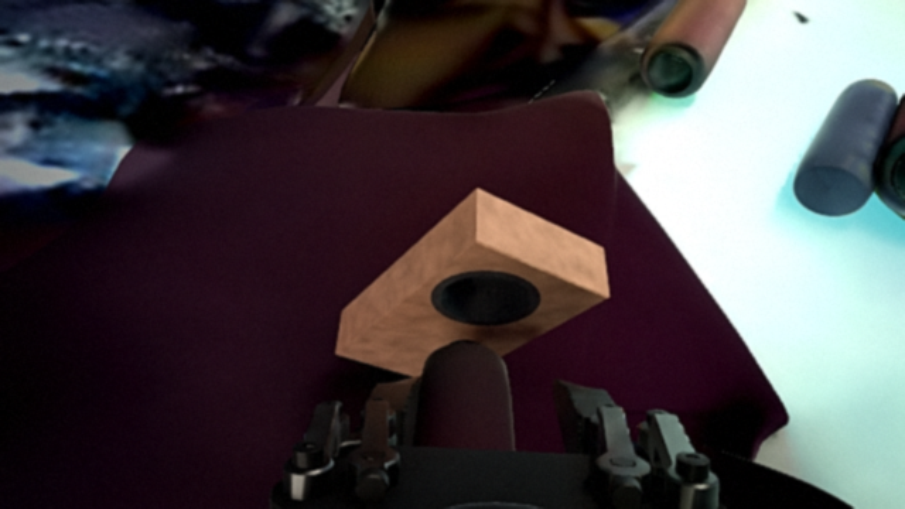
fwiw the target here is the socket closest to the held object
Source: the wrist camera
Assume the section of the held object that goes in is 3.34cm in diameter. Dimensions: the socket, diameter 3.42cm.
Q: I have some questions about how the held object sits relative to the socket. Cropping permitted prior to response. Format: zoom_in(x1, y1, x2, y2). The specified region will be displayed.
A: zoom_in(310, 200, 580, 470)
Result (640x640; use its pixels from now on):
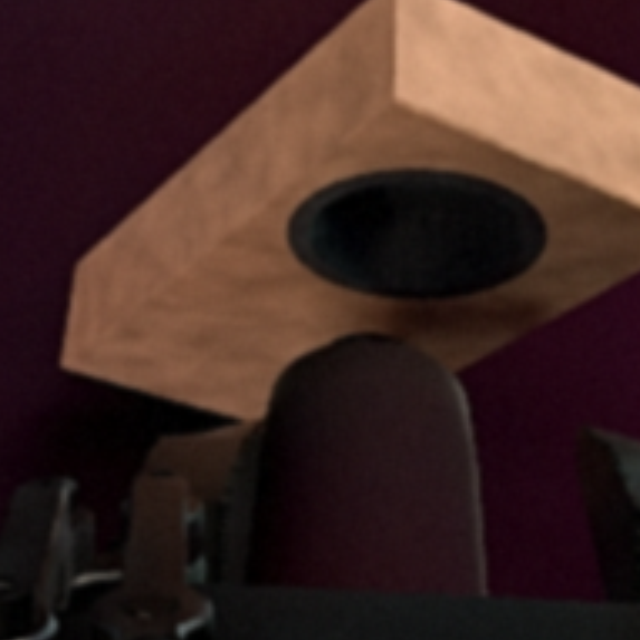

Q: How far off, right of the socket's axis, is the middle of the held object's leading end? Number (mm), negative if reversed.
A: -7.2

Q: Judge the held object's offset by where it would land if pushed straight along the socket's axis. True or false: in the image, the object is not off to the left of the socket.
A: False

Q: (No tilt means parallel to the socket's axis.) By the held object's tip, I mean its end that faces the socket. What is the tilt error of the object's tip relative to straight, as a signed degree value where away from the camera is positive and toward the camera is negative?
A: +18°

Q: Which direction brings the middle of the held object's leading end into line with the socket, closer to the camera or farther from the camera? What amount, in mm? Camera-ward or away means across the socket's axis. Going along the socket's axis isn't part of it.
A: 21.5 mm closer

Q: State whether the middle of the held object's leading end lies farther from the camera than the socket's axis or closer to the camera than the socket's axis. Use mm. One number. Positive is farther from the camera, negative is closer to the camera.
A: +21.5

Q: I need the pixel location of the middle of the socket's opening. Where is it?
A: (416, 238)

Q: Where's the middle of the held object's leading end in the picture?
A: (369, 367)

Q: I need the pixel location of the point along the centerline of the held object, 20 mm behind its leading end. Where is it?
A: (366, 463)

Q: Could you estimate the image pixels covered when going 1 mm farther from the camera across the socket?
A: 3.2

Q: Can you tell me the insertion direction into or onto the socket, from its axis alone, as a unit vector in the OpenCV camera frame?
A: [0.04, -0.83, 0.56]

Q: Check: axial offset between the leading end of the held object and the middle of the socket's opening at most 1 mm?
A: no

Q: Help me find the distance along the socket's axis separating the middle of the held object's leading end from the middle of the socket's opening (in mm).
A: 12.5

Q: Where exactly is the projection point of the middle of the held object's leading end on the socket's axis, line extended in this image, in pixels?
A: (415, 309)

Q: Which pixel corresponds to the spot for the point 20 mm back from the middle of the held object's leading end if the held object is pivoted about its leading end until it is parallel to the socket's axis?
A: (366, 483)

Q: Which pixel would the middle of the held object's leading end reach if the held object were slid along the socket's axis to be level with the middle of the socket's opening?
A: (371, 300)
